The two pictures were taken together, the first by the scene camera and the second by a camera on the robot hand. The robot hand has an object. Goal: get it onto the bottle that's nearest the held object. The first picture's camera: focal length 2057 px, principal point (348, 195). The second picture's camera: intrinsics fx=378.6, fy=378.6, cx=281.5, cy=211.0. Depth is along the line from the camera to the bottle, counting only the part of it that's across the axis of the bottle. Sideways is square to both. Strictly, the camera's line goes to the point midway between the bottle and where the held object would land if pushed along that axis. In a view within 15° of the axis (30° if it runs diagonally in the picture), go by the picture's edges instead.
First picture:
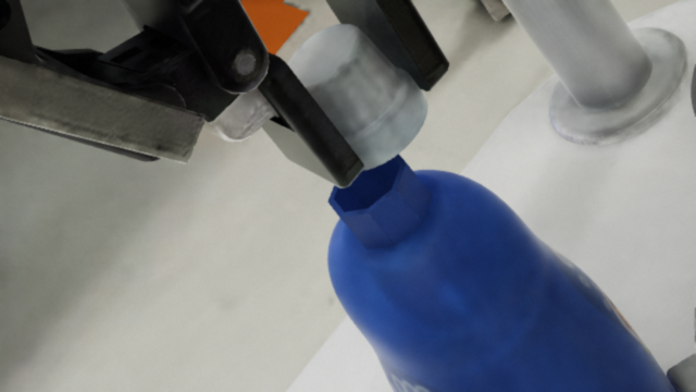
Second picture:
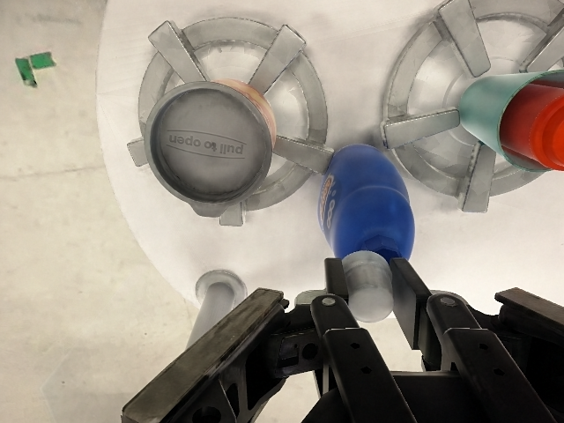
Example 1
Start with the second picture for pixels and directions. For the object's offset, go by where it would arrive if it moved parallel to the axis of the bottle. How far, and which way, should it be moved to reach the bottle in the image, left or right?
10 mm right

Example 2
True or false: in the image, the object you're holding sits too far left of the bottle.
True
